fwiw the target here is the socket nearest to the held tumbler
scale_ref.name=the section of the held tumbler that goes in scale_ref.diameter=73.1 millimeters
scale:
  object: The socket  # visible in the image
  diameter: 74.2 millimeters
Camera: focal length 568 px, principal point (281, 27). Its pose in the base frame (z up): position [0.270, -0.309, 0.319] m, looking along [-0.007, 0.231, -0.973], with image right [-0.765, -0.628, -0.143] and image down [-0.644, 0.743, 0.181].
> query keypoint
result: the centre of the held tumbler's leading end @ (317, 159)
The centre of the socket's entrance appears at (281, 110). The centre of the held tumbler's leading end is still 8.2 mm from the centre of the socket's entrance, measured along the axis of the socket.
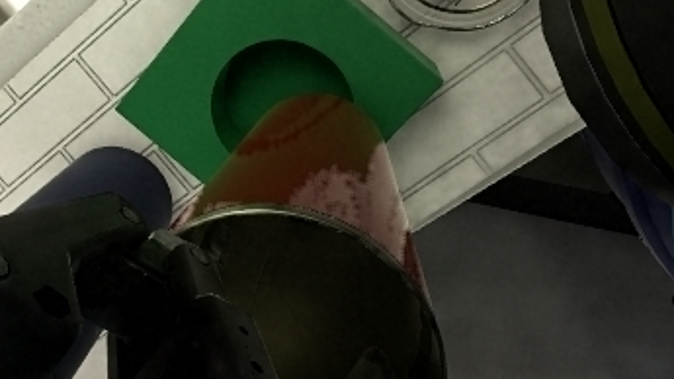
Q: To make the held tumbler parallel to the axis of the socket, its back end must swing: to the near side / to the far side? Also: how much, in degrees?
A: Far side, 2°

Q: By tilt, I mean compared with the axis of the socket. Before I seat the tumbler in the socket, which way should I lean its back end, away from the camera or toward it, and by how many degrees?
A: Away from the camera, by 2 degrees.

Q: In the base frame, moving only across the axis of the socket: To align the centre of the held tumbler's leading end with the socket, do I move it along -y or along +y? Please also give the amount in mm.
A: -y, 5 mm

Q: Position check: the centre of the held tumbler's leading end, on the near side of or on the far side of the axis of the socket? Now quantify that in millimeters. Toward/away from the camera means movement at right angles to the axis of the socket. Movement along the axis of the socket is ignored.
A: Far side, 16 mm

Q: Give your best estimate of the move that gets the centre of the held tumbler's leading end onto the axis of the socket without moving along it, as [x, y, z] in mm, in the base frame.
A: [28.6, -4.5, 0.0]

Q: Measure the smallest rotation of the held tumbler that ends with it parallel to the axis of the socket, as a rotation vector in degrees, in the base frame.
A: [-1, -1, 0]

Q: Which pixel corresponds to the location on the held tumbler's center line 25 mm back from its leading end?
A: (312, 180)

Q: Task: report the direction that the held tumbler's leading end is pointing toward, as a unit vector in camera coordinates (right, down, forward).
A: [0.14, -0.15, 0.98]

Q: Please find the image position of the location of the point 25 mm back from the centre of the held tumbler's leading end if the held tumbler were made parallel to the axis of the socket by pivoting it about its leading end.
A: (312, 181)

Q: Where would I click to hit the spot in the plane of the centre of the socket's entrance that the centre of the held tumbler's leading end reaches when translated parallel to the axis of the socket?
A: (318, 152)

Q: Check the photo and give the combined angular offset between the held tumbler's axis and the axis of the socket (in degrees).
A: 2°
